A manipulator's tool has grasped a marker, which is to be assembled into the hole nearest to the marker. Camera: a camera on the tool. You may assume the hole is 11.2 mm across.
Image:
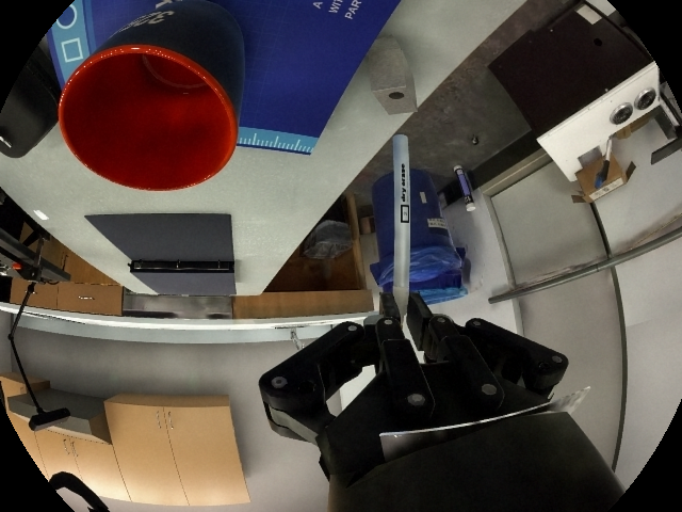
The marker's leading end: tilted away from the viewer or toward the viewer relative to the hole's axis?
away
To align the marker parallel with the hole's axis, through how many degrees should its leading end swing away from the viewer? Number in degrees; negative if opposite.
-5
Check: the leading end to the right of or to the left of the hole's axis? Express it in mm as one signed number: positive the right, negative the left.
0
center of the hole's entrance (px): (396, 95)
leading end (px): (400, 137)
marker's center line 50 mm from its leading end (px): (402, 208)
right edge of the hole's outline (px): (404, 95)
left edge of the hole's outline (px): (388, 96)
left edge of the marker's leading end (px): (392, 137)
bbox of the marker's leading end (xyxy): [392, 134, 407, 139]
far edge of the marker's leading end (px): (400, 139)
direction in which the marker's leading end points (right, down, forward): [0.01, -1.00, -0.05]
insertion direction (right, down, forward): [-0.02, -0.99, -0.12]
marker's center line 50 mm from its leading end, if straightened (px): (403, 209)
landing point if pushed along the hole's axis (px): (396, 94)
